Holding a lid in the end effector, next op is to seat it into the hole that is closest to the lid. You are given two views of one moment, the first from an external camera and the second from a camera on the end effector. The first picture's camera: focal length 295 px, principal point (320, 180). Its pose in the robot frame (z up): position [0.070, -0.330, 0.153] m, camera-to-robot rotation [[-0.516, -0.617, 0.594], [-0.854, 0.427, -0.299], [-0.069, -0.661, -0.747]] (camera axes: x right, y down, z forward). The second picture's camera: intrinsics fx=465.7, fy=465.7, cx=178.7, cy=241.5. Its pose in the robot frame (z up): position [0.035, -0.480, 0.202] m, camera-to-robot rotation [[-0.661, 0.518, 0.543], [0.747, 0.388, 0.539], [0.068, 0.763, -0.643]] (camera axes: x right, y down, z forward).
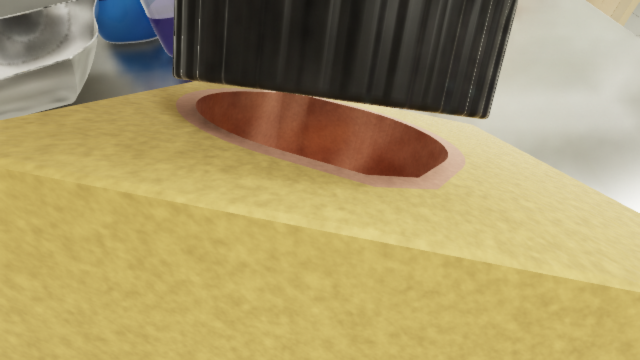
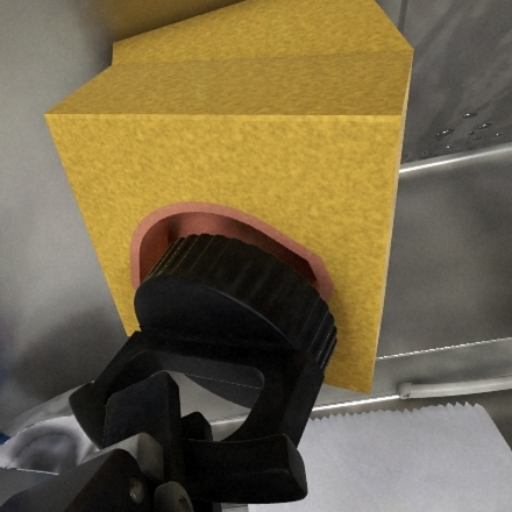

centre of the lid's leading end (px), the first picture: (330, 99)
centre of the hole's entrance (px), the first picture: (326, 119)
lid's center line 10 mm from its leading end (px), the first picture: (336, 55)
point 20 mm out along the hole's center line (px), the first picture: (341, 45)
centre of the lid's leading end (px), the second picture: (242, 305)
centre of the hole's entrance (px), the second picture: (219, 285)
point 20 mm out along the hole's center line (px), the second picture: (200, 323)
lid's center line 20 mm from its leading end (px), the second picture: (217, 348)
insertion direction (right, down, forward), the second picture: [0.40, -0.62, 0.68]
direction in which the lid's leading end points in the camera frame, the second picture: [0.51, -0.65, 0.57]
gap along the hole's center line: 8 mm
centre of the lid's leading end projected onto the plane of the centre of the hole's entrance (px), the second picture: (249, 291)
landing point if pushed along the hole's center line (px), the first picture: (324, 129)
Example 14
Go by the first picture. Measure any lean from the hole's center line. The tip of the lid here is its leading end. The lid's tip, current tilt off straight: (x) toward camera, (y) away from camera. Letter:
x
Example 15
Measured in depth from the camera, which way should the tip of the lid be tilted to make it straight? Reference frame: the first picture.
Away from the camera
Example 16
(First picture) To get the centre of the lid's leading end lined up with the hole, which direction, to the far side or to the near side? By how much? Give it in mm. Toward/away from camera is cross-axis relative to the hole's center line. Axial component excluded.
12 mm to the far side
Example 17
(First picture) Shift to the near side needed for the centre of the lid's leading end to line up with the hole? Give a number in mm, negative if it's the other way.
-12
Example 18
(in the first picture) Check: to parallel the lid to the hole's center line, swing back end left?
no
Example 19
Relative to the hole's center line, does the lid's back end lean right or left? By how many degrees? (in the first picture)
4° left
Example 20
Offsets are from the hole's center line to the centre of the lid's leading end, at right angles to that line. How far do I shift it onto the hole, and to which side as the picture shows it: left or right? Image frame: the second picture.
11 mm to the left
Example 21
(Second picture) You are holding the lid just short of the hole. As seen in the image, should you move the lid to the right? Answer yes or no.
No
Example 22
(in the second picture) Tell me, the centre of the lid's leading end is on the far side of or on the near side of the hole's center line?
near side
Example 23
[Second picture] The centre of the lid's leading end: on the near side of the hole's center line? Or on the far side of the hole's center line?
near side
